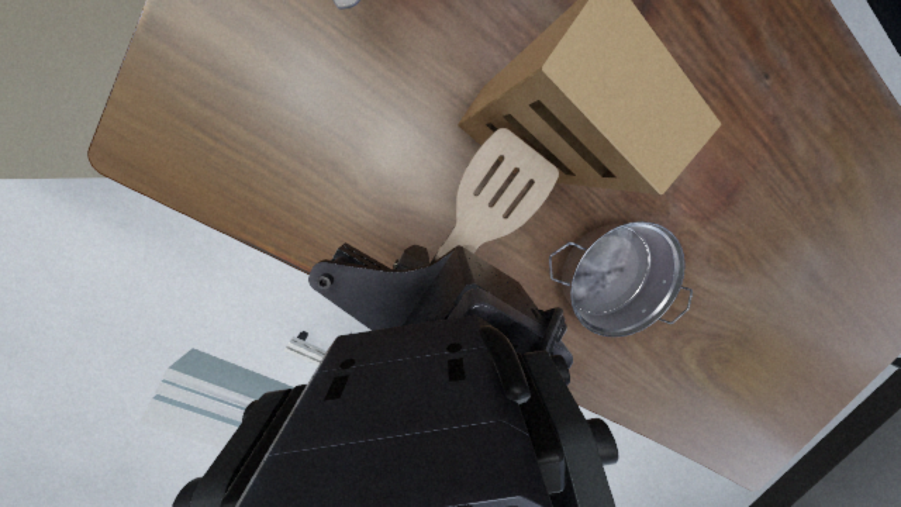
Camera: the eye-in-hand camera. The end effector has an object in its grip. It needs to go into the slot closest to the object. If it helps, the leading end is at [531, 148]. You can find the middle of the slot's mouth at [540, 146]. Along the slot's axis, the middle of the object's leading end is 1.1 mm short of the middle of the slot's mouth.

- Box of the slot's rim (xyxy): [502, 113, 576, 175]
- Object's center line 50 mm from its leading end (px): [472, 226]
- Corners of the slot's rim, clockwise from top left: [502, 116], [509, 113], [576, 175], [565, 175]
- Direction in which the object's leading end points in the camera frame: [0.57, -0.77, -0.27]
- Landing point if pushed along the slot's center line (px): [532, 146]
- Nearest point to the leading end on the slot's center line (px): [538, 148]
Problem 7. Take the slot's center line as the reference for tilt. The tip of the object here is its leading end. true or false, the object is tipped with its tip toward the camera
true
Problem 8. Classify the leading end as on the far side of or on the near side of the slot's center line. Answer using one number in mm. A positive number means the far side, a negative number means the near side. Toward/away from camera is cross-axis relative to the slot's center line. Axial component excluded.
5.8
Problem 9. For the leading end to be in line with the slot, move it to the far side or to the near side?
Near side
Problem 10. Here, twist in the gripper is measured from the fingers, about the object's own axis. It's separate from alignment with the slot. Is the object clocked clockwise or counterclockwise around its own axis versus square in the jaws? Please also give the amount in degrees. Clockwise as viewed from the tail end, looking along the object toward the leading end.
Counterclockwise, 6.8°
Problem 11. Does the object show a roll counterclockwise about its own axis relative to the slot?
Yes
